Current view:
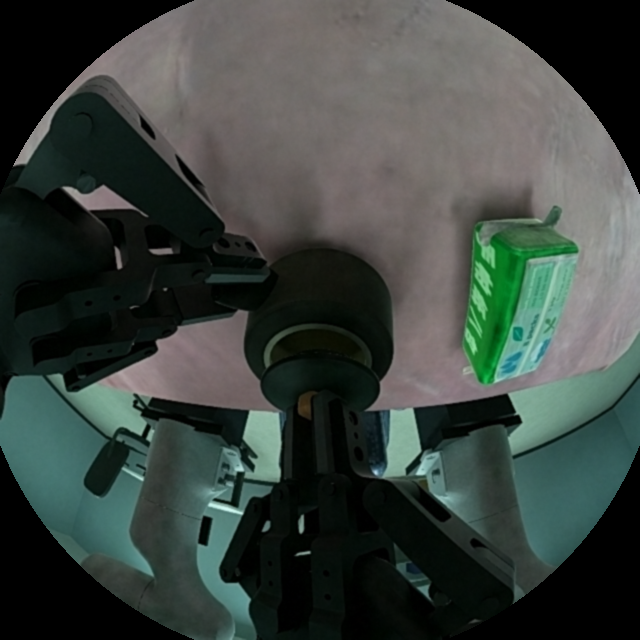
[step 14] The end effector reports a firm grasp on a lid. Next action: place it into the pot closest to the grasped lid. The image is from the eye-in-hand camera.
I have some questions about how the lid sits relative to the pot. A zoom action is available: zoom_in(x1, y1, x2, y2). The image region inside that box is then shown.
zoom_in(280, 260, 450, 430)
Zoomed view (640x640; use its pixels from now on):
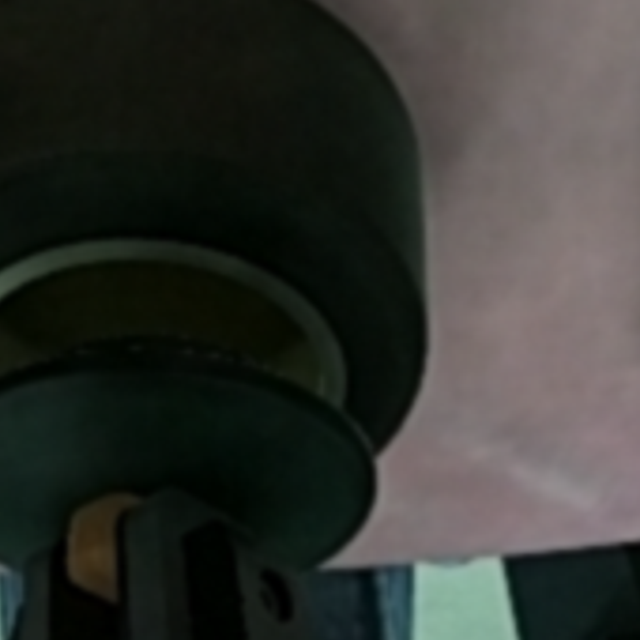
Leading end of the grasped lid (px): (153,430)
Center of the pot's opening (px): (140,398)
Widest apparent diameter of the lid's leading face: 294 px
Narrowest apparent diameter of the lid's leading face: 174 px
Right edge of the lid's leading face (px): (299,437)
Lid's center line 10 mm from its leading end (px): (150,489)
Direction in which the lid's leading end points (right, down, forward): [0.04, -0.65, 0.75]
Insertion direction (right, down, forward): [0.05, -0.61, 0.79]
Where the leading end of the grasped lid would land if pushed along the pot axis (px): (155,398)
